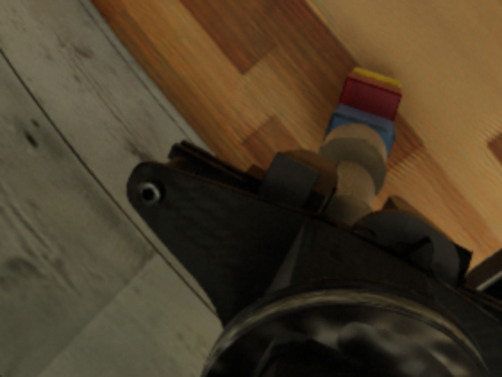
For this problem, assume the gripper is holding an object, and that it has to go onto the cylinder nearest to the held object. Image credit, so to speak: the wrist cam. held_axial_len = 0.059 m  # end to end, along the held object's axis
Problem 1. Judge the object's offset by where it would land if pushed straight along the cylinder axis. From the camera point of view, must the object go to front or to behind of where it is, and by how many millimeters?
To front, 7.1 mm

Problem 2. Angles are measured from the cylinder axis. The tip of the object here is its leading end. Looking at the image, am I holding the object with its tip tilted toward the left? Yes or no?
Yes

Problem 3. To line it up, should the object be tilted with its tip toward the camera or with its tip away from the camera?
Tilt it 6° with its tip toward the camera.
